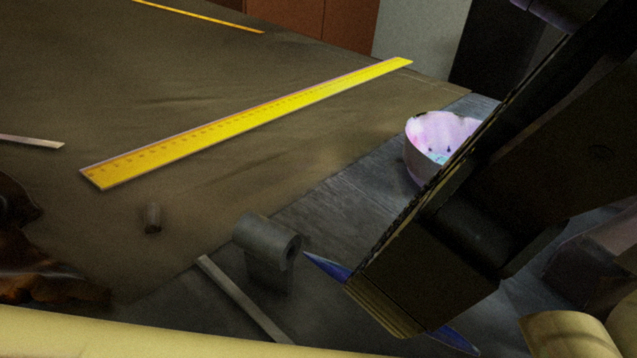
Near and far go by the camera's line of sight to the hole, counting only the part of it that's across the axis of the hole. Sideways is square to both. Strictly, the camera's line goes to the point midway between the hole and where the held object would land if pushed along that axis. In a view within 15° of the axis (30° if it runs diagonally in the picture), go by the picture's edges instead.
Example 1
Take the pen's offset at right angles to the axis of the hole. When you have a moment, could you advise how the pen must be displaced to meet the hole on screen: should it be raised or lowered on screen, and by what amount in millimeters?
Lowered, 2.8 mm

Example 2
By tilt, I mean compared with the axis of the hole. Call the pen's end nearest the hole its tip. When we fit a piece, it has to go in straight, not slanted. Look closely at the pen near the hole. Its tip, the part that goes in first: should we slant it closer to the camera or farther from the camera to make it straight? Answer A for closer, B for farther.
A

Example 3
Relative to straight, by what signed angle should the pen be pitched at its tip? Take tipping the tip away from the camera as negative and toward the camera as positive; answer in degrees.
+3°

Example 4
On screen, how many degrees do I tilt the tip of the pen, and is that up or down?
3°, down
